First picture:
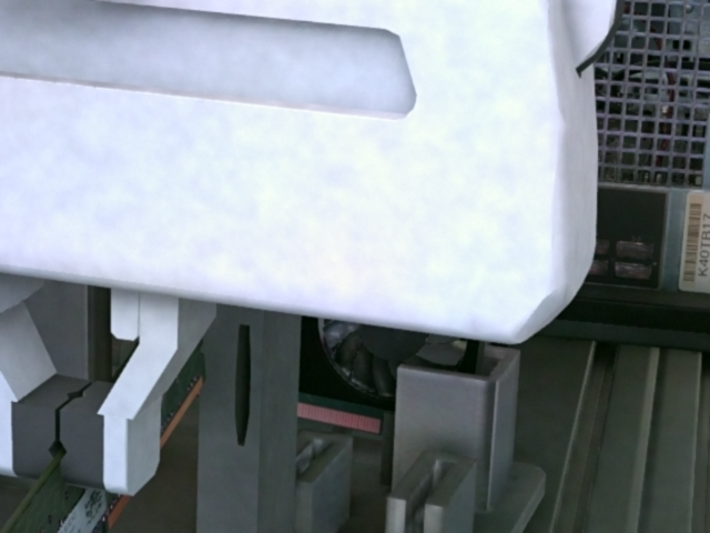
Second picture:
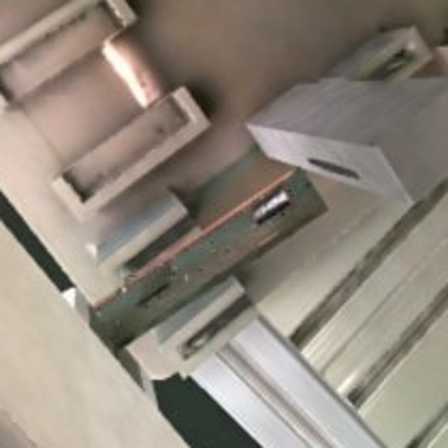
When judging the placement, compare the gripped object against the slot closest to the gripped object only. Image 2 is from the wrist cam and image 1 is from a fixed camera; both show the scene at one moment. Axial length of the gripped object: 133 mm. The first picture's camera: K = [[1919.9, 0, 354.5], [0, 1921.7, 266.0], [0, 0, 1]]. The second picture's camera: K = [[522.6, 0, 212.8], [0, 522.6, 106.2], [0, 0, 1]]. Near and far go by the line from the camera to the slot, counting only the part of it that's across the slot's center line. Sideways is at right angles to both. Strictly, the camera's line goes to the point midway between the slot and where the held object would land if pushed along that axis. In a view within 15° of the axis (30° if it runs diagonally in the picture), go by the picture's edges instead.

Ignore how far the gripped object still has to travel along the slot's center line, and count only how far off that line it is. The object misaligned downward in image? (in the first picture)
No
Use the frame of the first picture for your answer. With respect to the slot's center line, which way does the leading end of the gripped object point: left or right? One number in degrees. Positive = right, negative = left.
0
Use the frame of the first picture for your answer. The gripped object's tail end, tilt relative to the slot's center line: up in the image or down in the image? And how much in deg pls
14° down
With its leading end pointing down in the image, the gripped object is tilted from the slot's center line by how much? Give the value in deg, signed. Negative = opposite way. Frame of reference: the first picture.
-14
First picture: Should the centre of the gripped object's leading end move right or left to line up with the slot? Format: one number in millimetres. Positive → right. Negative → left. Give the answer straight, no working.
6.0
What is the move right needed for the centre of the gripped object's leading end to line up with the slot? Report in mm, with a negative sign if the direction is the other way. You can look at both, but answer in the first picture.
6.0
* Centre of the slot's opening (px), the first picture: (242, 385)
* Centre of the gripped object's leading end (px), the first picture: (199, 324)
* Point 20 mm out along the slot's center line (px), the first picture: (211, 413)
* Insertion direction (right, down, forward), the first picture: [0.31, -0.27, 0.91]
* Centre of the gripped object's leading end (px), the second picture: (312, 184)
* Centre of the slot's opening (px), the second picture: (330, 167)
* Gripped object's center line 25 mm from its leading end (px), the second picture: (229, 240)
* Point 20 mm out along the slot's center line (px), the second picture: (276, 210)
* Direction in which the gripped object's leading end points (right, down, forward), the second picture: [0.82, -0.57, -0.07]
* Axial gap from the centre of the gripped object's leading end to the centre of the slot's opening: 12.0 mm
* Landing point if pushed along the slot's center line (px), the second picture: (349, 155)
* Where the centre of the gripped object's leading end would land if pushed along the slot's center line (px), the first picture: (218, 310)
